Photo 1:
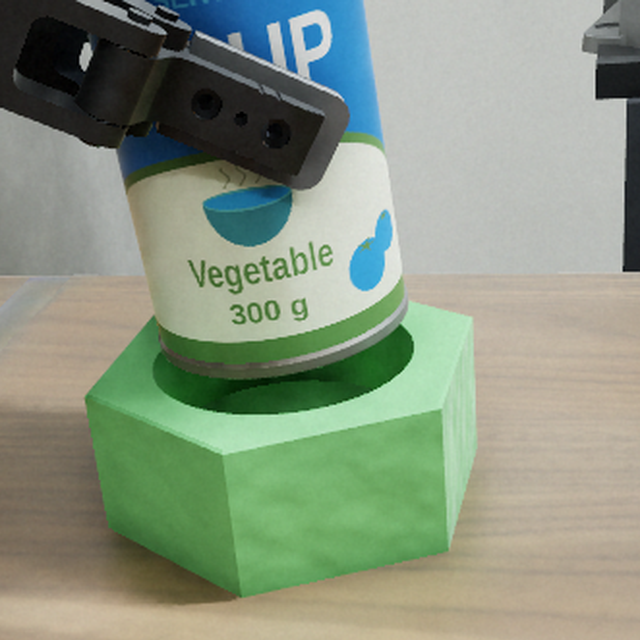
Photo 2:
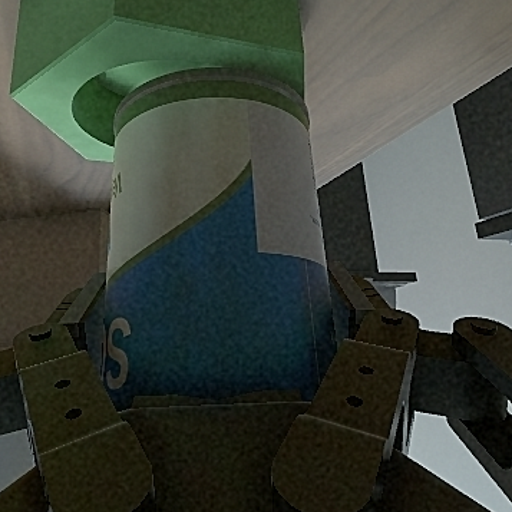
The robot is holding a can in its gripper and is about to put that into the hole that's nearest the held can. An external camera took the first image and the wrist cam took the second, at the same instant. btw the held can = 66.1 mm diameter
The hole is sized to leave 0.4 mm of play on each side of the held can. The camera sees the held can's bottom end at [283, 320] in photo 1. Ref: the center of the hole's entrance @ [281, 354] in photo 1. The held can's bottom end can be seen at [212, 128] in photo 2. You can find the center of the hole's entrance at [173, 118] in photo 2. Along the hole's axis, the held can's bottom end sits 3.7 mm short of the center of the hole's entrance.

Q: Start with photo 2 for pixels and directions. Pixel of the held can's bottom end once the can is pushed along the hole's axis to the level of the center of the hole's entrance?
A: [211, 119]

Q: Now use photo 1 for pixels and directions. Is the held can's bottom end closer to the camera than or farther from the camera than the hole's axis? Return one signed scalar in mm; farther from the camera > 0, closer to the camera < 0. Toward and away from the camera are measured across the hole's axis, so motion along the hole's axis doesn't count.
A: 13

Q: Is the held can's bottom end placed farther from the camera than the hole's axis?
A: yes

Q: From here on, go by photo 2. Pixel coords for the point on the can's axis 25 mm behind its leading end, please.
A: [214, 195]

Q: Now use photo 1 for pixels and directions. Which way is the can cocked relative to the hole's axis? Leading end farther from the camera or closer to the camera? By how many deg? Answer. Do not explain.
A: 0°

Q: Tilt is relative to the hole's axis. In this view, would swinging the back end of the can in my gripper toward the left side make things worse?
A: Yes

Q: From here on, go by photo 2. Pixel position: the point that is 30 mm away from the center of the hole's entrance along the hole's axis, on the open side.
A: [174, 201]

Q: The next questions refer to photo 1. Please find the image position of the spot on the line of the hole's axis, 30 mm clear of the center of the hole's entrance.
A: [269, 243]

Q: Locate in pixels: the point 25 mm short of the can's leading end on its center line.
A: [266, 232]

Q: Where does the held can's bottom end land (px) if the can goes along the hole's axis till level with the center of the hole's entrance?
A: [284, 333]

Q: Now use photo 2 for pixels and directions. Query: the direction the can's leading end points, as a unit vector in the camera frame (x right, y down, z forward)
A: [-0.04, -0.92, 0.38]
